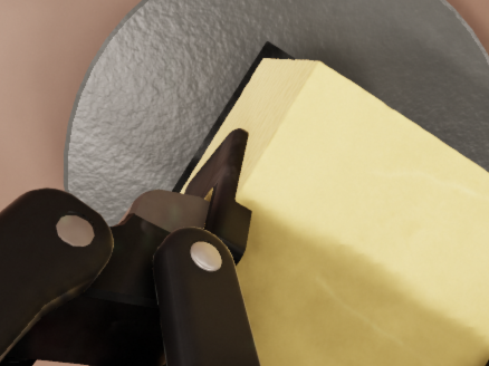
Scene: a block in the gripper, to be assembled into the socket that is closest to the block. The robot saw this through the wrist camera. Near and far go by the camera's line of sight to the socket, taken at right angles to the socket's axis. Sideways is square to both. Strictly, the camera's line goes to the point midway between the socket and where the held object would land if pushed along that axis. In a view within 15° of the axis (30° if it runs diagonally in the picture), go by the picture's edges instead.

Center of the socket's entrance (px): [298, 172]
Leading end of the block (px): [299, 206]
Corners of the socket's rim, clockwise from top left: [267, 40], [427, 142], [327, 295], [163, 203]
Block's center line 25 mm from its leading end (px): [323, 231]
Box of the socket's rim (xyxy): [163, 40, 427, 295]
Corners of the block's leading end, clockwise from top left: [263, 57], [438, 169], [334, 350], [144, 248]
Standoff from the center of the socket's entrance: 31.1 mm
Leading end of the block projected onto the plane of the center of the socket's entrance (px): [288, 174]
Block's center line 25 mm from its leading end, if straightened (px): [312, 242]
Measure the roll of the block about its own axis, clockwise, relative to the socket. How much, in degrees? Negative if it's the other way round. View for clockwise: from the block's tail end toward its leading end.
0
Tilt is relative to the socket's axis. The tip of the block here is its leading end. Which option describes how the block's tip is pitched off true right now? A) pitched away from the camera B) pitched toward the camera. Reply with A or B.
A
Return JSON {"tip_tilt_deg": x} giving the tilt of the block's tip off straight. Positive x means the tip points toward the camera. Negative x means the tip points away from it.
{"tip_tilt_deg": -3}
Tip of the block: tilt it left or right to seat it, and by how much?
Right by 8°
